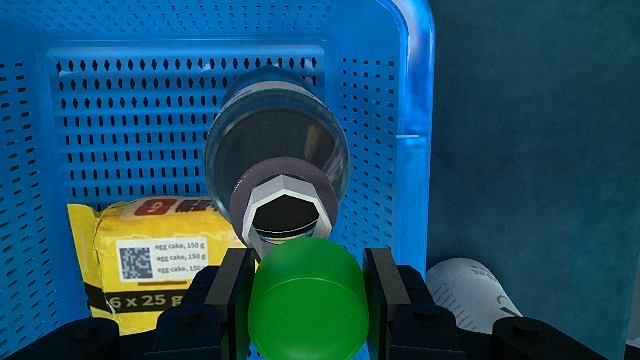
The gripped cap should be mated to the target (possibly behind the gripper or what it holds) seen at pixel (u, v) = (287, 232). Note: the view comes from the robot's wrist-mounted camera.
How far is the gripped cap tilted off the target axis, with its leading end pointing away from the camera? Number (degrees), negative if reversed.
-5

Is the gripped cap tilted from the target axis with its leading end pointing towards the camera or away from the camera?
Towards

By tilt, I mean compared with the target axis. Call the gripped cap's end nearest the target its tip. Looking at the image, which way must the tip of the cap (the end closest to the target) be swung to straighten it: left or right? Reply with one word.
left

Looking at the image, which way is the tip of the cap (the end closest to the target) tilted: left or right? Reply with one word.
right

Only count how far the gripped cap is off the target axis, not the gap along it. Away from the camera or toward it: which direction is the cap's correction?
Toward the camera.

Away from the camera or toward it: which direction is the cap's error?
Away from the camera.
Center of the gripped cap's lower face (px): [309, 286]
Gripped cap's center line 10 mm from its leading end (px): [308, 306]
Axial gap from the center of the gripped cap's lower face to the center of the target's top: 7 mm
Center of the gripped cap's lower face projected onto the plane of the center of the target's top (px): [307, 275]
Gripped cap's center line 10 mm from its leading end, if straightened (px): [312, 302]
